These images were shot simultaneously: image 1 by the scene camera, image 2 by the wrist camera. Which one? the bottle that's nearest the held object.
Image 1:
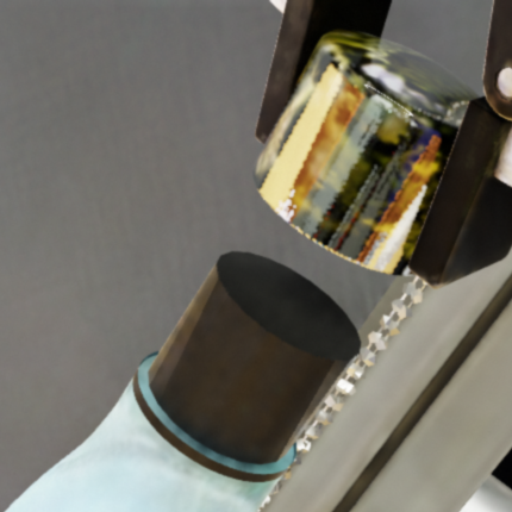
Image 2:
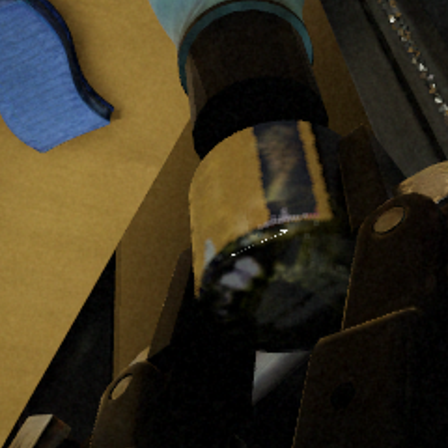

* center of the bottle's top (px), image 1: (290, 303)
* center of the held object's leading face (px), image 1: (342, 216)
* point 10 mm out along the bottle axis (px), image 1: (316, 264)
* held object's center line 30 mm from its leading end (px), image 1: (421, 80)
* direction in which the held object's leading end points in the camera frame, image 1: [-0.46, 0.77, 0.45]
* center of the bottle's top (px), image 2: (261, 134)
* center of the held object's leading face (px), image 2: (277, 193)
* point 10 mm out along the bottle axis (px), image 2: (267, 162)
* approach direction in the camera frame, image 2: [-0.14, -0.77, 0.62]
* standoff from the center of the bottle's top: 20.9 mm
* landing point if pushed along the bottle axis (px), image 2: (263, 131)
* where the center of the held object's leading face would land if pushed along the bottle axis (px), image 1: (286, 300)
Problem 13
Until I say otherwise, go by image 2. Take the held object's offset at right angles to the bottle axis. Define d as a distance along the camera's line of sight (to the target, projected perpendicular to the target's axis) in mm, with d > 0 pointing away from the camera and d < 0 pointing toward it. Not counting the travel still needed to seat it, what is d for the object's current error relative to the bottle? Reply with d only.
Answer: -0.7
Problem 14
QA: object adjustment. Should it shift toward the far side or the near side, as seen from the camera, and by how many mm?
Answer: Far side, 0.7 mm
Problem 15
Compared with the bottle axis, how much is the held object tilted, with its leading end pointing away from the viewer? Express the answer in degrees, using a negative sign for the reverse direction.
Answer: 4
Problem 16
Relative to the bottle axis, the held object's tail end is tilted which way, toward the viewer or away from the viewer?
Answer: toward
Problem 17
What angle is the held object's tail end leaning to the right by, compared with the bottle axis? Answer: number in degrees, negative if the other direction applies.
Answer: -1
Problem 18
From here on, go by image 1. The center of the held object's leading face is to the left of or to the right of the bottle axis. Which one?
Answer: left
